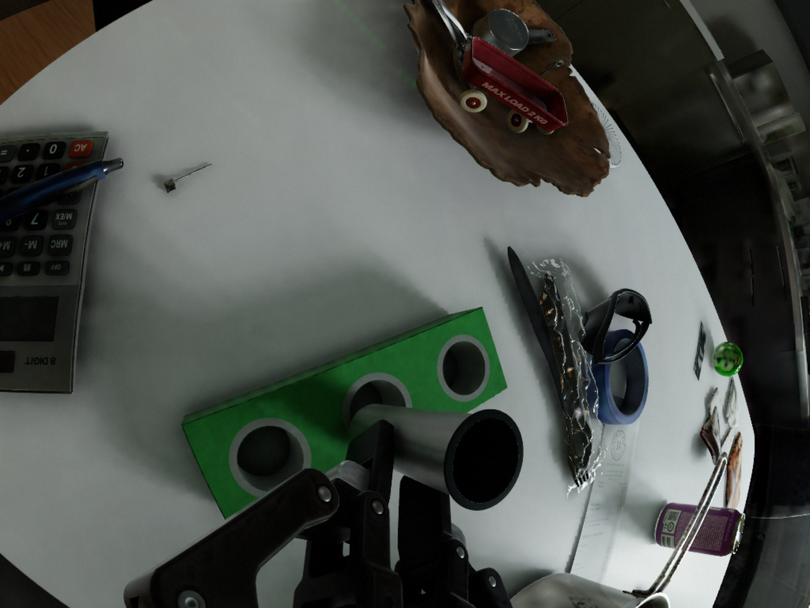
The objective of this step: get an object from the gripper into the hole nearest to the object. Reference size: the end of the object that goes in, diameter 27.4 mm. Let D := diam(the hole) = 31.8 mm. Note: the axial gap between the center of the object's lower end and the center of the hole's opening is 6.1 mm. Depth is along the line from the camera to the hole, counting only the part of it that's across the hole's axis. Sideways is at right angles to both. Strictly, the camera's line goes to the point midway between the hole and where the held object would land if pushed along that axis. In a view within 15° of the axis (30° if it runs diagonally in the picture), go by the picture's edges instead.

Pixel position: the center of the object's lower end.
[374, 430]

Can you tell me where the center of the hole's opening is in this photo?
[378, 410]

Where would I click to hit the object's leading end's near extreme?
[349, 424]

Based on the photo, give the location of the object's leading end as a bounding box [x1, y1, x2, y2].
[348, 403, 398, 457]

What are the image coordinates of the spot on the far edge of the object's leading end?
[397, 436]

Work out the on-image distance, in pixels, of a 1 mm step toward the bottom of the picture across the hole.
1.9

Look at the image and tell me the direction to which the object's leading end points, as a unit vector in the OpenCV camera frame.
[-0.50, 0.16, 0.85]

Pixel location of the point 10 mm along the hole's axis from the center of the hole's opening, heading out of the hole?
[387, 412]

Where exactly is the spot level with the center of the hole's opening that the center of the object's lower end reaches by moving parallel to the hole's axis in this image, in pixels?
[369, 429]

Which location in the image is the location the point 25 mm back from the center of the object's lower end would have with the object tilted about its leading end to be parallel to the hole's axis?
[398, 438]

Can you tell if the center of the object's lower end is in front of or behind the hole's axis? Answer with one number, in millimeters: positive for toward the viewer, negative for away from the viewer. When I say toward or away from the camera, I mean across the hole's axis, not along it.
2.8

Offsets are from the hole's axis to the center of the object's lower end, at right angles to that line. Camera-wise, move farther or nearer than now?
Farther

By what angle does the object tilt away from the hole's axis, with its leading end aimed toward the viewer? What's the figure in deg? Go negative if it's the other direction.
0.2
